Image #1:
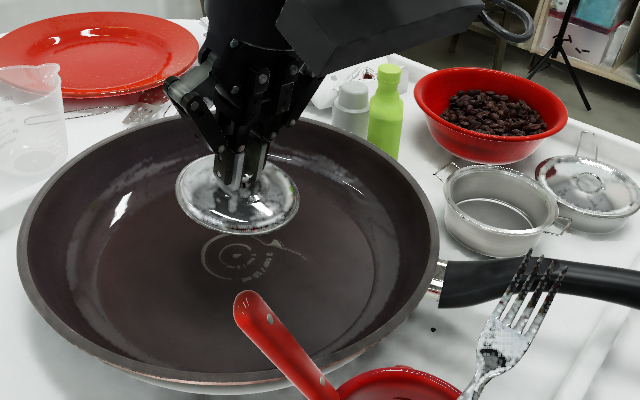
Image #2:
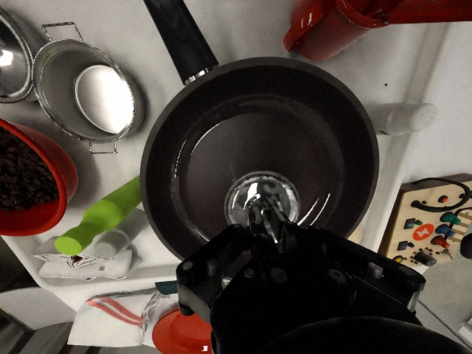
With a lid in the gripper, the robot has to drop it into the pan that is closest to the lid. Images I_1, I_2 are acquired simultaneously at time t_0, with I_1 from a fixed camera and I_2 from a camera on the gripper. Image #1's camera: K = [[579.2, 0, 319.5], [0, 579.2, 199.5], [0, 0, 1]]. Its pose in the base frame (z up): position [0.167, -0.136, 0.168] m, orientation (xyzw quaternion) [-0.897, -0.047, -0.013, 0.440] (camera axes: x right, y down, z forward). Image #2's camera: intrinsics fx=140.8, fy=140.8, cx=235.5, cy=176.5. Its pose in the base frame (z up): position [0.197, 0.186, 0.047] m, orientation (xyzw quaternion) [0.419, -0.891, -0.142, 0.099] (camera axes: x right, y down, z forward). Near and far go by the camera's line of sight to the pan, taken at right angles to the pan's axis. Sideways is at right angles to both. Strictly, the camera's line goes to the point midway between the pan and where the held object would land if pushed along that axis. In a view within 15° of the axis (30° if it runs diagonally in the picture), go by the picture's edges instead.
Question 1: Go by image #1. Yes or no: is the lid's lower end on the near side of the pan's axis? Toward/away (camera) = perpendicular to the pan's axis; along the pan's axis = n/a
no

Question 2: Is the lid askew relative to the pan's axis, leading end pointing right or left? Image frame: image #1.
left

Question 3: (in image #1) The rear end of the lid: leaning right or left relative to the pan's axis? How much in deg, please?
right, 8 degrees

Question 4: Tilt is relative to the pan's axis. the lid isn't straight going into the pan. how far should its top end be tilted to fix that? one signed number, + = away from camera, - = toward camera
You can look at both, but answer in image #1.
+4°

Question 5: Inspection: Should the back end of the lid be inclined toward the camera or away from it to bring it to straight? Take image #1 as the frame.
The back end should be inclined 4° away from the camera.
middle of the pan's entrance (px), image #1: (238, 209)
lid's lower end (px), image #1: (238, 192)
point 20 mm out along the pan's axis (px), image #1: (238, 189)
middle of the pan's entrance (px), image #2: (262, 200)
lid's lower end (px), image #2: (261, 207)
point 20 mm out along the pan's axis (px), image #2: (265, 208)
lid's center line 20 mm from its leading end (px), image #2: (264, 214)
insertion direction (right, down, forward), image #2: [-0.06, -0.34, 0.94]
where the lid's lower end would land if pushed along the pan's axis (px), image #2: (259, 202)
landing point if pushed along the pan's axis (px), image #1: (238, 205)
